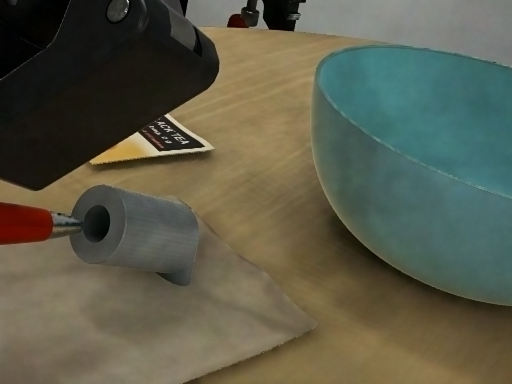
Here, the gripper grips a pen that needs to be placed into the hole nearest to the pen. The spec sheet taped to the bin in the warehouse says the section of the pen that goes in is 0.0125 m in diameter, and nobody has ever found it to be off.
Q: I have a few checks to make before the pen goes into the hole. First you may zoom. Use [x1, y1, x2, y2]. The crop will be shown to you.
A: [0, 130, 180, 310]
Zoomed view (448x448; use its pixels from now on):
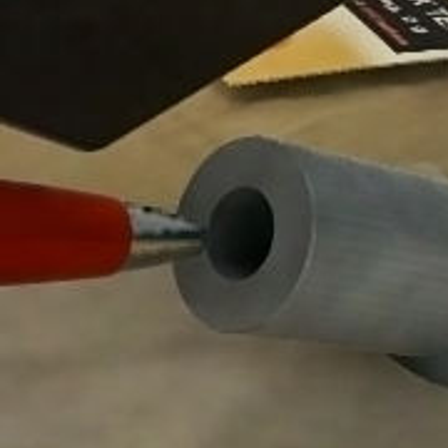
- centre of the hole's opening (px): (239, 233)
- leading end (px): (200, 239)
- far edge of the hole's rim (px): (207, 227)
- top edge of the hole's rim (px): (249, 186)
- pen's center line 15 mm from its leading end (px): (107, 236)
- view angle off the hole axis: 47 degrees
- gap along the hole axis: 12.5 mm
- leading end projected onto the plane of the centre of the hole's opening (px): (267, 251)
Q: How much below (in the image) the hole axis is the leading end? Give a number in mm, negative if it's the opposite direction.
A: +1.7
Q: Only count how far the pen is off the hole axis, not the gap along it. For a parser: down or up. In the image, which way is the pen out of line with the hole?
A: down
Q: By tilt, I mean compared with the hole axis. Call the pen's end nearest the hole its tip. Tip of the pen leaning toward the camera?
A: Yes
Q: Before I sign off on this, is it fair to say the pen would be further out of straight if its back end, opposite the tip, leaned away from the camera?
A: Yes
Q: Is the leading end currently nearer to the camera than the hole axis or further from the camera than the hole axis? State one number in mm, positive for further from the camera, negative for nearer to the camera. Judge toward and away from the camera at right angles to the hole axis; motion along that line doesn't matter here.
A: -6.0
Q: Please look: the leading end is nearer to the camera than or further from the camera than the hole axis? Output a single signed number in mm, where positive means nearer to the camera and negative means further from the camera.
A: +6.0
